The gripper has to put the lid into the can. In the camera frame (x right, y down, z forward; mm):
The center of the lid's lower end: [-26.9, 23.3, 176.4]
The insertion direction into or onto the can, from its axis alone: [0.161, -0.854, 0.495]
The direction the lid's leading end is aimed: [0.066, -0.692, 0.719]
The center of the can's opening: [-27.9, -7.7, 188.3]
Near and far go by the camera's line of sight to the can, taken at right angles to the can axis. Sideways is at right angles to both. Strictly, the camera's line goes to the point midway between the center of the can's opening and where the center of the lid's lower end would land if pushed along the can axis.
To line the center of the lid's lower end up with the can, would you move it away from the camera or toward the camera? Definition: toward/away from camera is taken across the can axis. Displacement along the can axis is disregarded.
Toward
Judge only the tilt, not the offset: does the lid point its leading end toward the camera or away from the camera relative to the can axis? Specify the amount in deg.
Away, 17°
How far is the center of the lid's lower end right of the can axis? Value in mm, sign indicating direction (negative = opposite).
7
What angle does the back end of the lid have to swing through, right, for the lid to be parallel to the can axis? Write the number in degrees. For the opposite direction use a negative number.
-1
